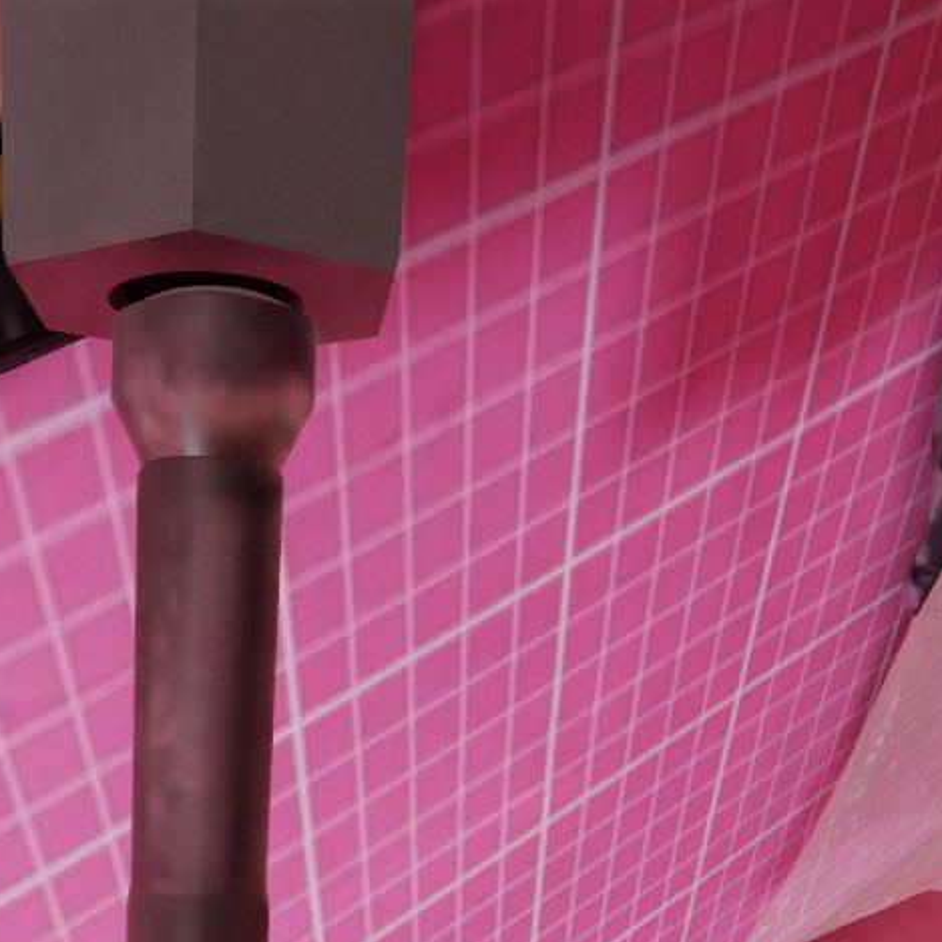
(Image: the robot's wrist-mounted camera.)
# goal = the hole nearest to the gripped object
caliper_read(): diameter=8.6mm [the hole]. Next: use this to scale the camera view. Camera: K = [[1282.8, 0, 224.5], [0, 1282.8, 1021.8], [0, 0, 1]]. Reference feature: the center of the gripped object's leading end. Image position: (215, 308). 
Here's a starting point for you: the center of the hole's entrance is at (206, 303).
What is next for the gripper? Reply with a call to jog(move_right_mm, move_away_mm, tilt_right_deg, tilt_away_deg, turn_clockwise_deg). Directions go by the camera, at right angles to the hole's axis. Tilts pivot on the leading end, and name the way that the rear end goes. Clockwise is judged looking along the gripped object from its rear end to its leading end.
jog(-0.4, 9.2, 0, 1, 0)
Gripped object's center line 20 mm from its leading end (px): (199, 851)
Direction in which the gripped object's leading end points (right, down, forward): [0.03, -0.97, -0.23]
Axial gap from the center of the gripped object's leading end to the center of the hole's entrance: 2.7 mm
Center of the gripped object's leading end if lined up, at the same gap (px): (204, 370)
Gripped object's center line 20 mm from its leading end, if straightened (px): (200, 850)
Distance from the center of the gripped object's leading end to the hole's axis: 9.2 mm
